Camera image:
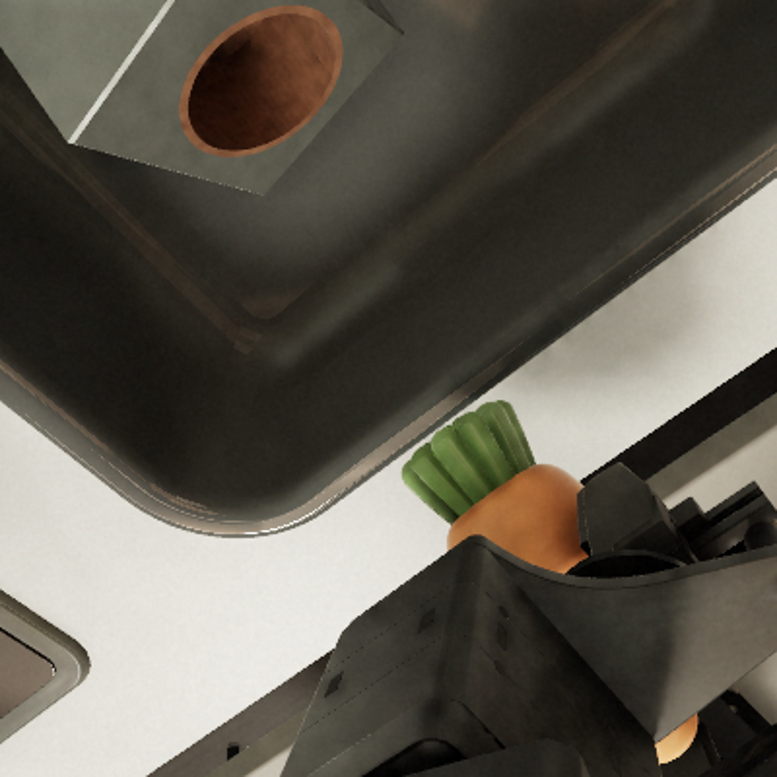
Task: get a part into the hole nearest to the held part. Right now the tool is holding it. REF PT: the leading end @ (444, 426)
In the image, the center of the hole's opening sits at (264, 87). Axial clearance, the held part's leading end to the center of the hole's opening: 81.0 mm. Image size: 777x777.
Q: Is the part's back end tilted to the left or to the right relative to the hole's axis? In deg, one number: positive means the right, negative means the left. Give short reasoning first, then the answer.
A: Leading end at (444, 426)
50 mm back along its center line: (568, 600)
If it were straight, that would be at (569, 599)
The difference has a component of 1.6 px to the left
At about 4.32 px/mm, that's 1.6 / 4.32 = 0.4 mm
Its back end leans asin(0.4 / 50) = 0° that way
So: 0
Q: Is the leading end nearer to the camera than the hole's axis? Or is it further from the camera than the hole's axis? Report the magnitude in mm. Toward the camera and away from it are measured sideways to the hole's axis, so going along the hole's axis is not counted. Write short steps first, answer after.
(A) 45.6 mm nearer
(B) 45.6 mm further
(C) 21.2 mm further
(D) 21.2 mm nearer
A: Leading end at (444, 426), hole at (264, 87)
Gap along the axis ≈ 81.0 mm
Pushed straight in, it lands at (255, 165)
Its miss has a component of 56.5 px further from the camera
Scale that way ≈ 2.67 px/mm
Offset = 56.5 / 2.67 = 21.2 mm
So: C
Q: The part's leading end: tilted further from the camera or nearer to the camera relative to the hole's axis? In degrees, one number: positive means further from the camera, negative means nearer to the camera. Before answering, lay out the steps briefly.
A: If it were straight, the part would be seen about 80° from end-on
It's seen about 80° from end-on
Its back end leans 80 - 80 = 0°
So: 0
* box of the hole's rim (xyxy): [188, 14, 335, 150]
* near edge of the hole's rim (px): (231, 35)
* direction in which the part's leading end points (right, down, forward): [-0.58, -0.81, 0.10]
